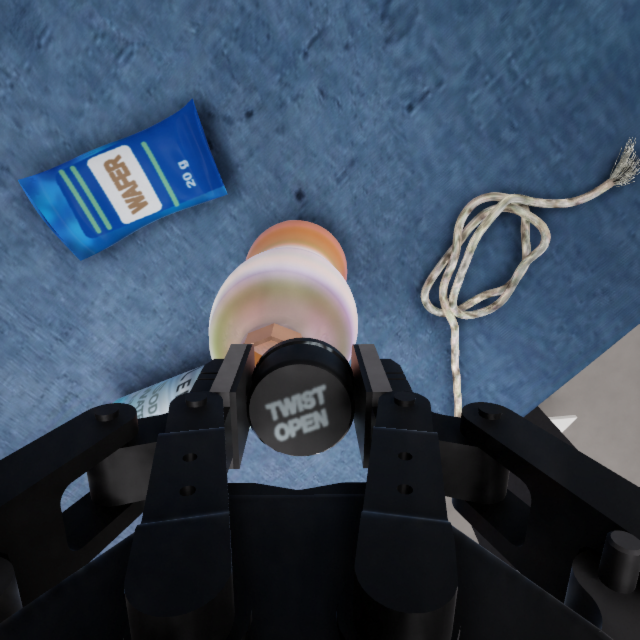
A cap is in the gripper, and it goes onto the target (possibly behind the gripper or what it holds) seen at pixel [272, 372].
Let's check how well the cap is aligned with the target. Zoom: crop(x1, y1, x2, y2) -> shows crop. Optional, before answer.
crop(160, 230, 410, 480)
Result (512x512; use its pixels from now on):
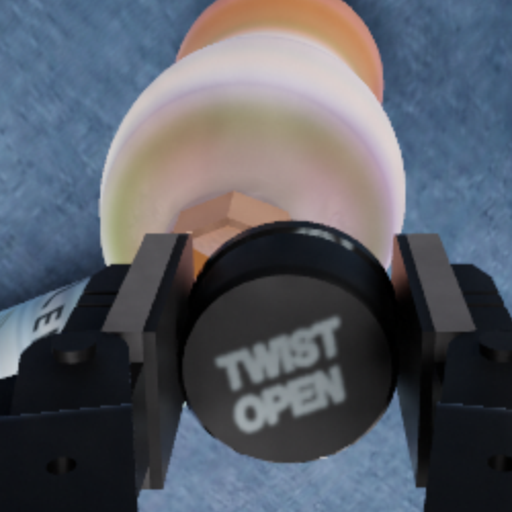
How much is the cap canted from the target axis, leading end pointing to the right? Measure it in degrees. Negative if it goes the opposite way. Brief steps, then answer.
Leading end at (292,319)
10 mm back along its center line: (291,349)
If it were straight, that would be at (291,350)
The difference has a component of 0.1 px to the left
At about 6.87 px/mm, that's 0.1 / 6.87 = 0.0 mm
Its rear end leans asin(0.0 / 10) = 0° that way
So: 0
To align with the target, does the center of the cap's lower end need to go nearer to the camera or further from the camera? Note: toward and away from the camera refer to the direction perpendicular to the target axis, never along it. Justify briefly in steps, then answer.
Leading end at (292,319), target at (229,292)
Gap along the axis ≈ 16.2 mm
Pushed straight on, it lands at (294,277)
Its miss has a component of 22.0 px nearer to the camera
Scale that way ≈ 5.36 px/mm
Offset = 22.0 / 5.36 = 4.1 mm
So: further
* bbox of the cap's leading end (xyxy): [187, 220, 398, 412]
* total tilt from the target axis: 1°
